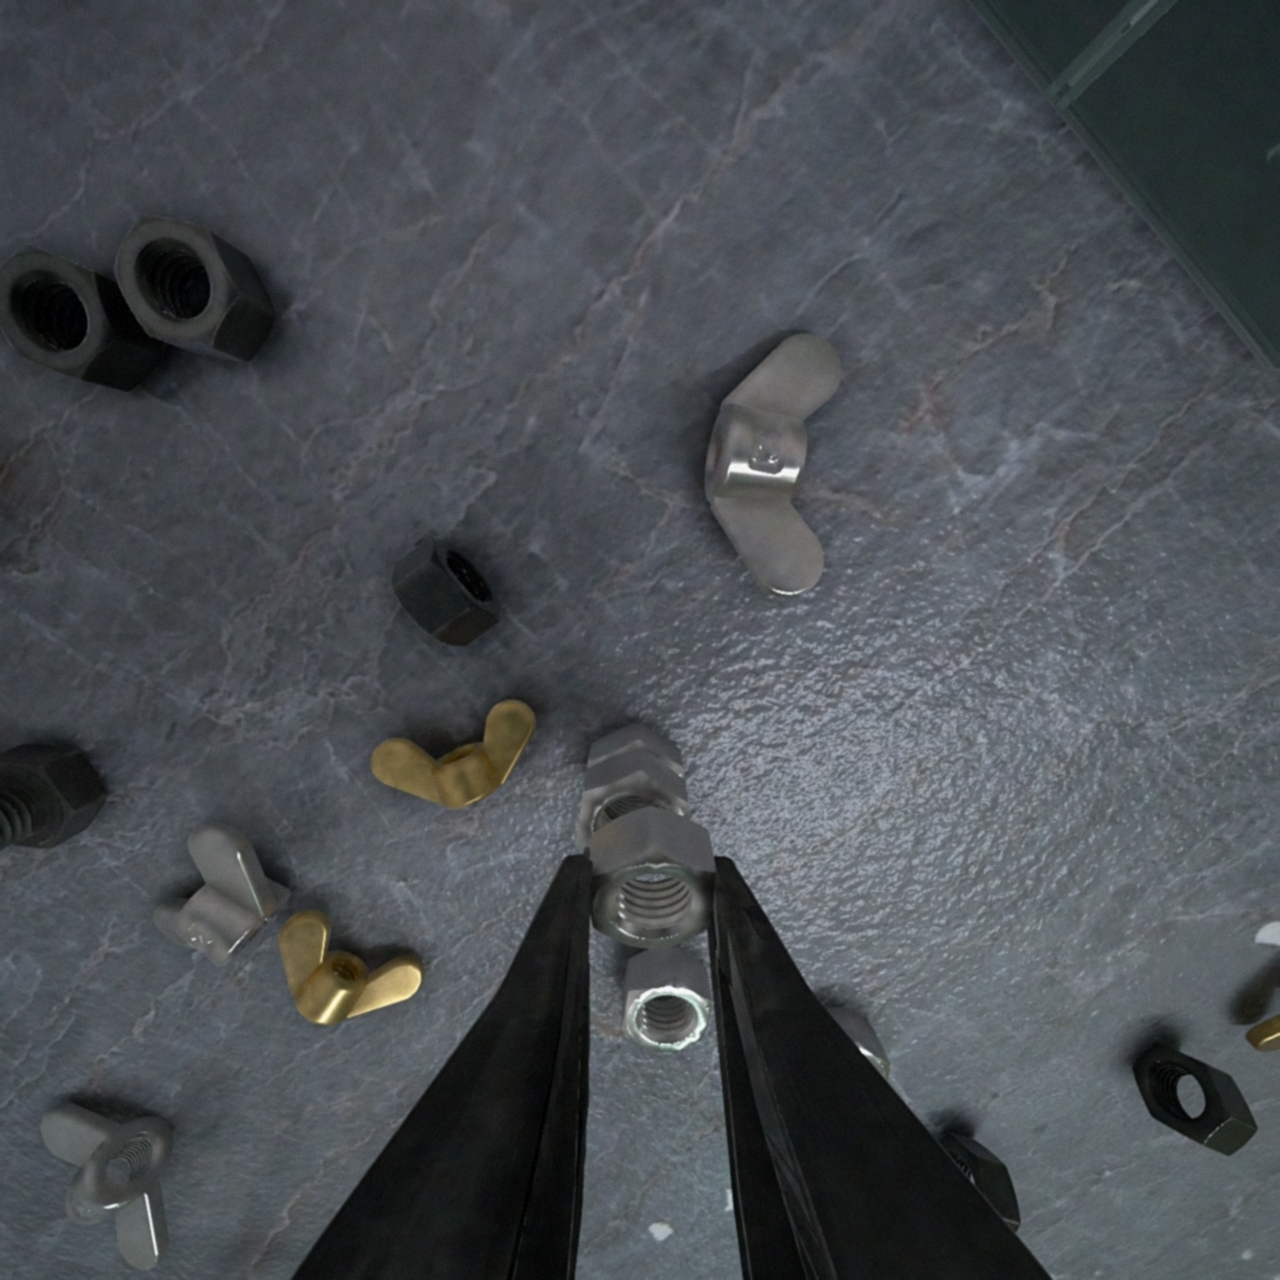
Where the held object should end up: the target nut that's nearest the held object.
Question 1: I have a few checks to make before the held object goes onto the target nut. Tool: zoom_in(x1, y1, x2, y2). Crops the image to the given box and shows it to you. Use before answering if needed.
zoom_in(490, 730, 760, 1000)
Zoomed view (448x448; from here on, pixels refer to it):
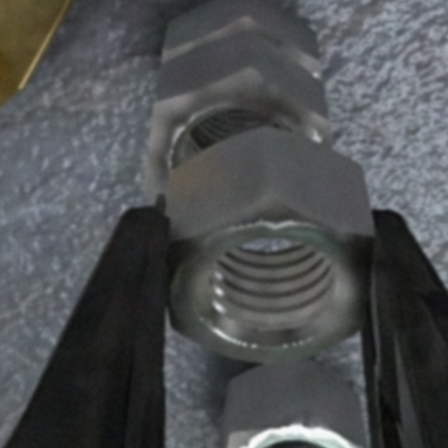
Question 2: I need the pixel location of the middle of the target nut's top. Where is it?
(235, 164)
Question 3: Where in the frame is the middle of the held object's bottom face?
(267, 202)
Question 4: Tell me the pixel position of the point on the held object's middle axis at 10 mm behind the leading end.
(270, 271)
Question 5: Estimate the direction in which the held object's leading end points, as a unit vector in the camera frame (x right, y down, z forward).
[-0.01, -0.41, 0.91]
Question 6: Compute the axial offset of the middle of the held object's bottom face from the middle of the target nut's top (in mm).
5.4 mm
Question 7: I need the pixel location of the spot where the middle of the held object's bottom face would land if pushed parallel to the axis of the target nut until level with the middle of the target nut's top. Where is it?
(265, 175)
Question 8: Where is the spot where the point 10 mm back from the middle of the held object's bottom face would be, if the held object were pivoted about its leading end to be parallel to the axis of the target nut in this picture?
(270, 259)
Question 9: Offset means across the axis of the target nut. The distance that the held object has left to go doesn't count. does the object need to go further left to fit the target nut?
yes
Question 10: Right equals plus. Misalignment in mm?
3.9 mm
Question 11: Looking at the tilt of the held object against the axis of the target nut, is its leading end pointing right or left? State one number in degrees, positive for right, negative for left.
0
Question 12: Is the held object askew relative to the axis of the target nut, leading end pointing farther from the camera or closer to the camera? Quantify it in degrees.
closer, 10 deg
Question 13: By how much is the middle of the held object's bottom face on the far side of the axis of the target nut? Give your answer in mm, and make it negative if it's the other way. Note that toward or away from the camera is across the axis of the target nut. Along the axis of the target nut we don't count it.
1.8
